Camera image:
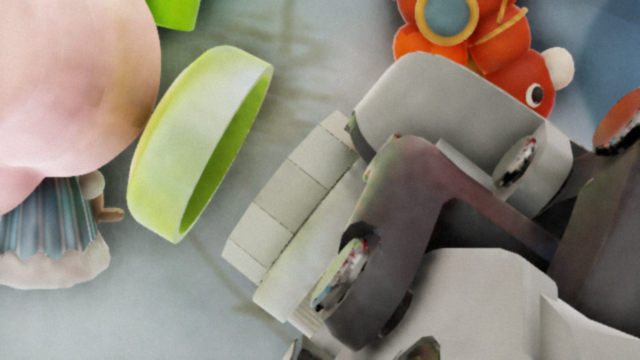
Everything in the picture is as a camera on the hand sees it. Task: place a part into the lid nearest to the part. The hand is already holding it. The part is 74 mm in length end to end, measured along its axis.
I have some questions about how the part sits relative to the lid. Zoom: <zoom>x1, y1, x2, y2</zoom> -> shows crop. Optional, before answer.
<zoom>10, 0, 360, 350</zoom>
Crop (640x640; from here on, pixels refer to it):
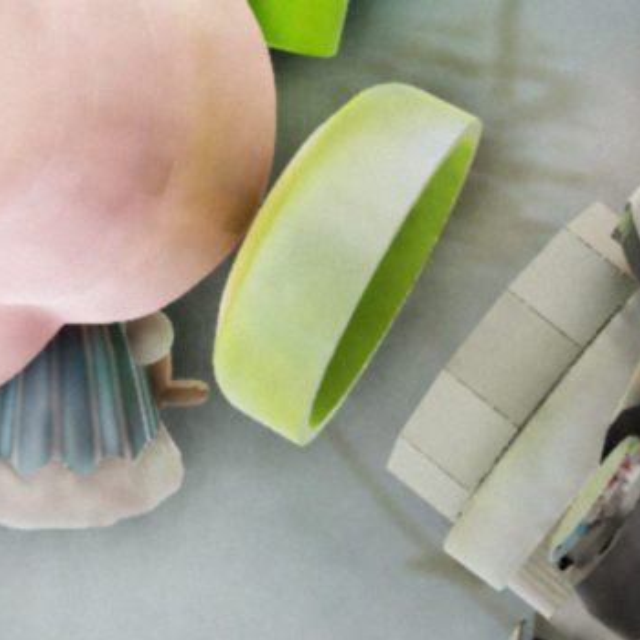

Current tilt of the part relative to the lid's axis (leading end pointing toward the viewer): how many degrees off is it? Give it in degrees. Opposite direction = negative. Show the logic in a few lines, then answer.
If it were straight, the part would be seen about 88° from end-on
It's seen about 83° from end-on
Its tail end leans 88 - 83 = 5° toward the viewer, so its leading end points away from the viewer
Answer: -5

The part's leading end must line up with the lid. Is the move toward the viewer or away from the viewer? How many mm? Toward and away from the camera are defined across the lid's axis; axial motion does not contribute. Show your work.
Leading end at (497, 336), lid at (393, 283)
Gap along the axis ≈ 14.0 mm
Pushed straight in, it lands at (384, 274)
Its miss has a component of 11.4 px toward the viewer
Scale that way ≈ 1.06 px/mm
Offset = 11.4 / 1.06 = 10.8 mm
Answer: away, 10.8 mm

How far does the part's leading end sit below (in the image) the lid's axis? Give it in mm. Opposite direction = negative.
-0.4

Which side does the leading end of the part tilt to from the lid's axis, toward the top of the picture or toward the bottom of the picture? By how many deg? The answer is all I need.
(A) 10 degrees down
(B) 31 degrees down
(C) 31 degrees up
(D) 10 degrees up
D

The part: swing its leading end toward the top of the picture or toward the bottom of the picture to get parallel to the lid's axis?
down

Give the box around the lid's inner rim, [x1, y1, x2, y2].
[309, 139, 472, 428]

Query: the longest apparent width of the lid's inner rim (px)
330 px

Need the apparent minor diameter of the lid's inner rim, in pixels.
39 px
